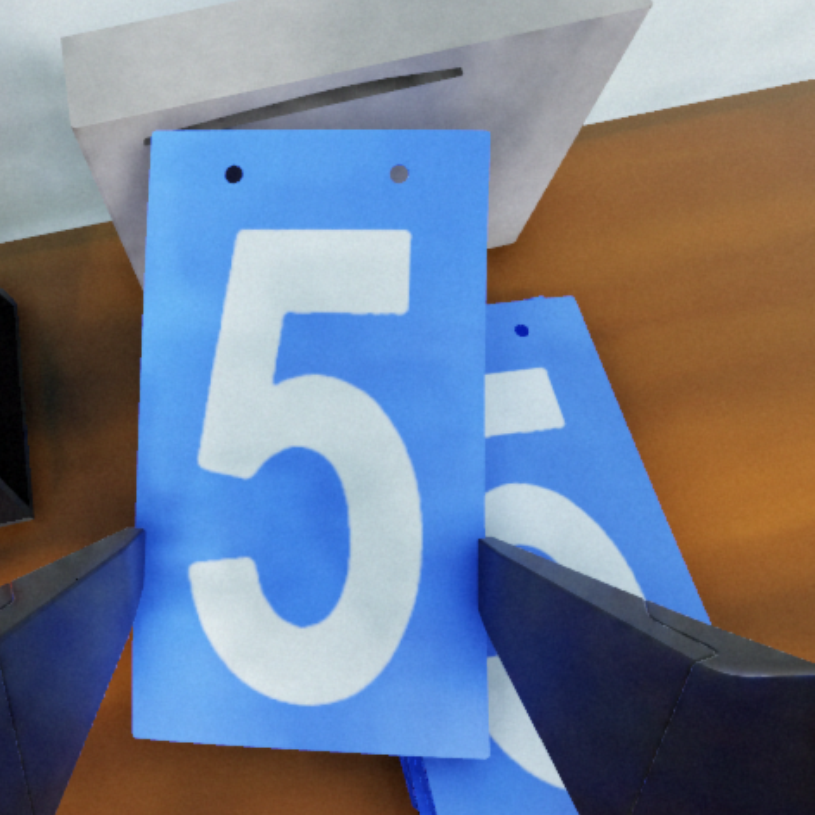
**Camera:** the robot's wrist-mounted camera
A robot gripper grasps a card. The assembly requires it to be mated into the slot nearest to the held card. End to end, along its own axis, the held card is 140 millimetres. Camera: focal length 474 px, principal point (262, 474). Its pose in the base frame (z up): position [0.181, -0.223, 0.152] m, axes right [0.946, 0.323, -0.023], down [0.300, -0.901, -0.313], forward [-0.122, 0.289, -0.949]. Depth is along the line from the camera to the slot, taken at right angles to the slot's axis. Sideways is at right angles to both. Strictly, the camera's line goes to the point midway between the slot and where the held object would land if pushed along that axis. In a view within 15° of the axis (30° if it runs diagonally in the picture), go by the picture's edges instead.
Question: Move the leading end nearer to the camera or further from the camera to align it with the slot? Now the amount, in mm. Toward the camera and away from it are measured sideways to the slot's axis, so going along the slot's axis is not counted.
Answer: further, 3.0 mm
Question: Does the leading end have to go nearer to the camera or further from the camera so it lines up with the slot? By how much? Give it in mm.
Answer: further, 3.0 mm
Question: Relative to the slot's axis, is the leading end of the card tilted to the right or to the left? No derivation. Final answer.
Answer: right
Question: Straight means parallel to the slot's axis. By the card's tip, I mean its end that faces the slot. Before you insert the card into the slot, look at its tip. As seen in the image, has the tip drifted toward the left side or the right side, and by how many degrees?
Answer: The right side, 18 degrees
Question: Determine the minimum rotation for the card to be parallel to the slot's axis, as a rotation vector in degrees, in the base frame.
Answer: [-13, -8, 13]
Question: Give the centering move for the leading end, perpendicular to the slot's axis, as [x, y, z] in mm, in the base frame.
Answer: [0.2, 0.1, -3.2]
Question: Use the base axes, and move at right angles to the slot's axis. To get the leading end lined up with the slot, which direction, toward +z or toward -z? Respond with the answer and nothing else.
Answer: -z
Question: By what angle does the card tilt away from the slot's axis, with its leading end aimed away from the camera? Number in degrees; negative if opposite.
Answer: -9
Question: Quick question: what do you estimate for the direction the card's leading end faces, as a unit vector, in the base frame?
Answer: [-0.29, 0.92, 0.26]
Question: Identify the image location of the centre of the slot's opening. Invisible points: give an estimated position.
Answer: (303, 103)
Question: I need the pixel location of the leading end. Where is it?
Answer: (316, 126)
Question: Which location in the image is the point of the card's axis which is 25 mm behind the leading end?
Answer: (315, 231)
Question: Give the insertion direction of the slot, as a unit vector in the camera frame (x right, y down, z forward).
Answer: [-0.21, -0.93, 0.31]
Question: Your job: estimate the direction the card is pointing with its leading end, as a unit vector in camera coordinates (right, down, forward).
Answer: [0.02, -1.00, 0.05]
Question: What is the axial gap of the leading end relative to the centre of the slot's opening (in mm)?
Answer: 12.9 mm
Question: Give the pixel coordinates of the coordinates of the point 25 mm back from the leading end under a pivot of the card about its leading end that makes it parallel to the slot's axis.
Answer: (344, 208)
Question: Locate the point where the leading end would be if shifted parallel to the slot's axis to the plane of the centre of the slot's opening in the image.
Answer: (303, 89)
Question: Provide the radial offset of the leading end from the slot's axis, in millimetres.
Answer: 3.2 mm
